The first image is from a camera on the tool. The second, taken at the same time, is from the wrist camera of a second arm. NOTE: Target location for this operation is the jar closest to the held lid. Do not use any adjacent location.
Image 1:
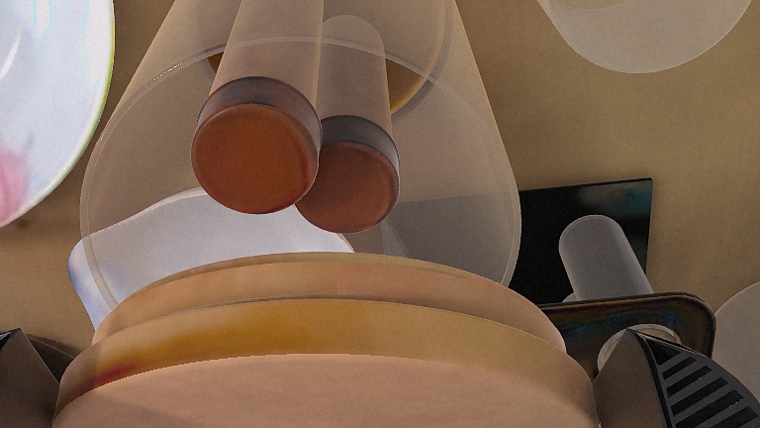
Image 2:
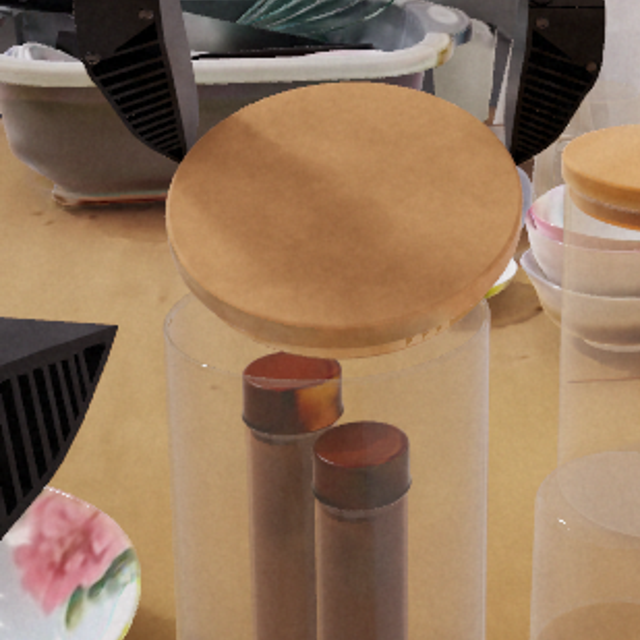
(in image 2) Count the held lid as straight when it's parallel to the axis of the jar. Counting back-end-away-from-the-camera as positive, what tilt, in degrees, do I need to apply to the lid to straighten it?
26.7 degrees
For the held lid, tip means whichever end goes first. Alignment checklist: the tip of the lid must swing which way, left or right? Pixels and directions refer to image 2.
left
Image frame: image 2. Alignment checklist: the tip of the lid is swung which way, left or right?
right
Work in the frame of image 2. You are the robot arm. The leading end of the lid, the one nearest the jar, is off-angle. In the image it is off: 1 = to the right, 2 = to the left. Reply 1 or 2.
1
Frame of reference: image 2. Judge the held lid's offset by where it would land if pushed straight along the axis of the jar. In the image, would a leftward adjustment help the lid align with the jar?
Yes
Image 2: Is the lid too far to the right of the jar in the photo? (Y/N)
Y
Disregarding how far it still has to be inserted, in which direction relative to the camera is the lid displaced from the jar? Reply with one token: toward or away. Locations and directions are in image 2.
toward
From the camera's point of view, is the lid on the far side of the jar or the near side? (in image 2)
The near side
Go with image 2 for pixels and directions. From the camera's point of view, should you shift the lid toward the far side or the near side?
The far side
